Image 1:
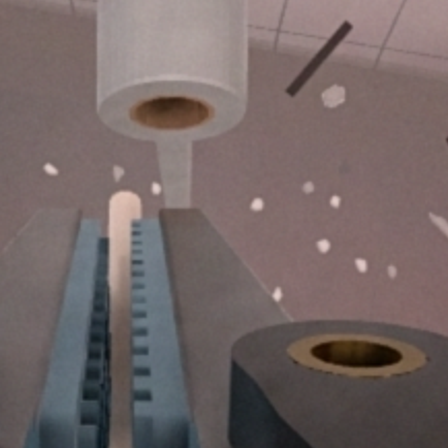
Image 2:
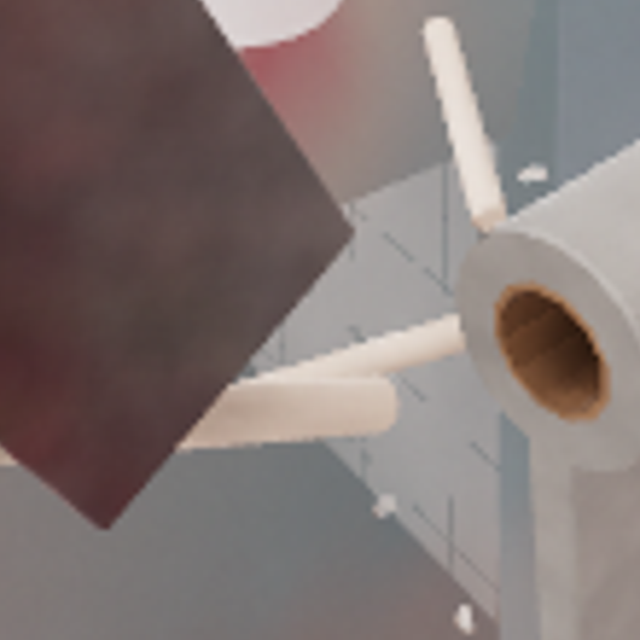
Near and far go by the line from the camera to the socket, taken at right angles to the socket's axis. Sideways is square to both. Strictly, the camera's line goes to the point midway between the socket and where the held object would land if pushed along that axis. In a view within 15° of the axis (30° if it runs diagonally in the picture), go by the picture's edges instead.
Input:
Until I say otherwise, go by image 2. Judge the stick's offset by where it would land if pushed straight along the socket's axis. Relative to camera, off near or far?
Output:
Far
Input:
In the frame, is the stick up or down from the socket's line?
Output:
It's up from the line in the frame.
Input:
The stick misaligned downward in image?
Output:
No
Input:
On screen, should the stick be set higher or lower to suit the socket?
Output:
lower
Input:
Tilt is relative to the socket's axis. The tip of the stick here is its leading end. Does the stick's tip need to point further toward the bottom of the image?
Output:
No
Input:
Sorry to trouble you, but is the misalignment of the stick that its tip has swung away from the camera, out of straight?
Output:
Yes
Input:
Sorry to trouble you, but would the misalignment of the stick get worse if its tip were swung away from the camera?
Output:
Yes
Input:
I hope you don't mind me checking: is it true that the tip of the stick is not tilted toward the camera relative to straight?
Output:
Yes
